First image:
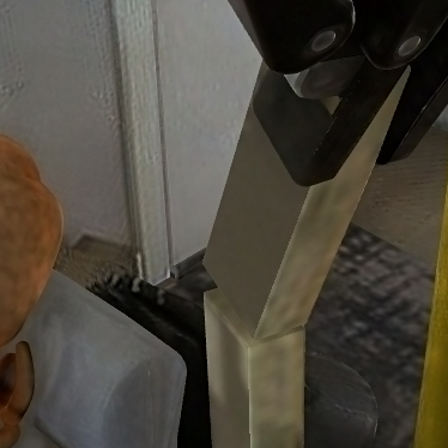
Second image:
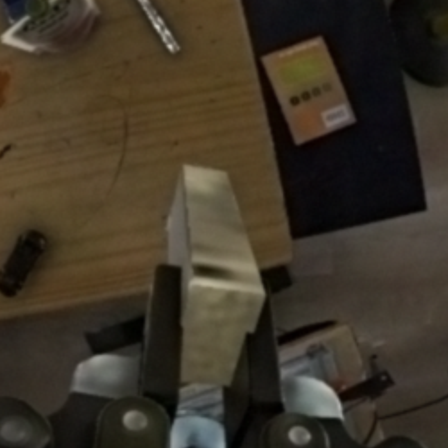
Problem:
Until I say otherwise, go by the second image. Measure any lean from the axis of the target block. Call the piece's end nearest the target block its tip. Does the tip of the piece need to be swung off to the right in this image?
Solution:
Yes.

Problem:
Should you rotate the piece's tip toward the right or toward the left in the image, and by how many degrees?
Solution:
Toward the right, 2°

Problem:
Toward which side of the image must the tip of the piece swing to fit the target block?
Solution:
Right

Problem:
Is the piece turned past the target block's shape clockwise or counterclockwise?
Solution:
counterclockwise

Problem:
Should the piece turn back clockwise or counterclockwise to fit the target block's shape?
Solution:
clockwise

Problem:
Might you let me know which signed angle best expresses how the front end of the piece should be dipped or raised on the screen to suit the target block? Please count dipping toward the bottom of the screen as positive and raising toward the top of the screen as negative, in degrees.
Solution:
+19°

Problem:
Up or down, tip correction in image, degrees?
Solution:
Down 19°
